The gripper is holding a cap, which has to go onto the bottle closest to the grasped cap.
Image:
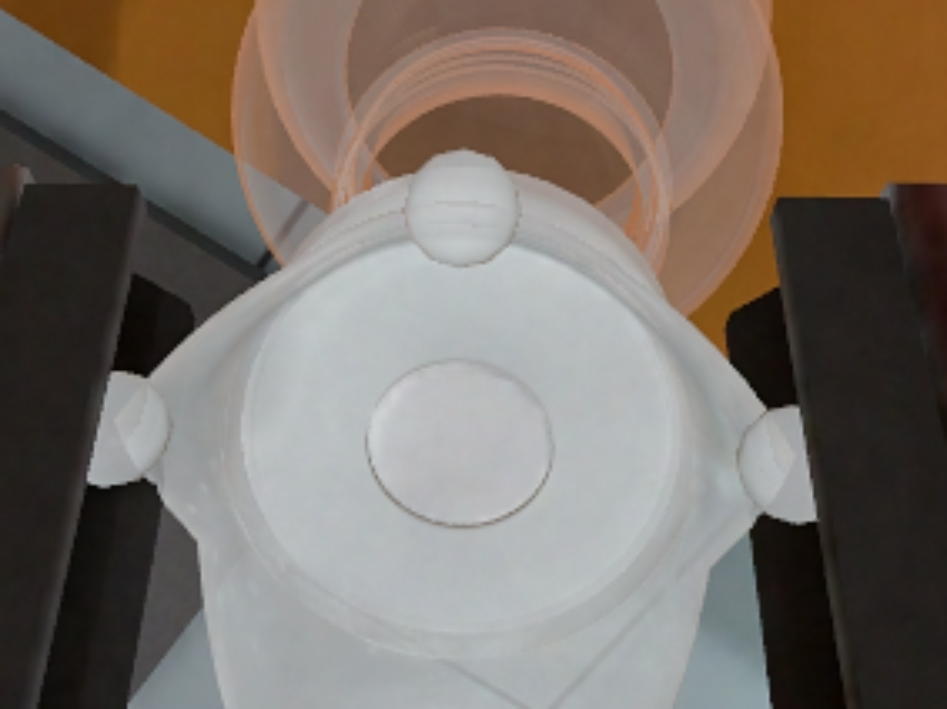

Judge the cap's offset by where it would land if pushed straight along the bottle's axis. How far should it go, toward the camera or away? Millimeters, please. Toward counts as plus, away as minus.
+4.0 mm

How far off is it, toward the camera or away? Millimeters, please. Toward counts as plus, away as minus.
-4.0 mm

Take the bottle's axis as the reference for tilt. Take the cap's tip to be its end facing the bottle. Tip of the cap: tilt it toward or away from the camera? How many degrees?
Toward, 7°

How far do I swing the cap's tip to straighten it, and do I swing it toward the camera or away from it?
7°, toward the camera

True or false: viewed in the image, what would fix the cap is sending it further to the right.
True

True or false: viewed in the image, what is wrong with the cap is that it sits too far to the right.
False
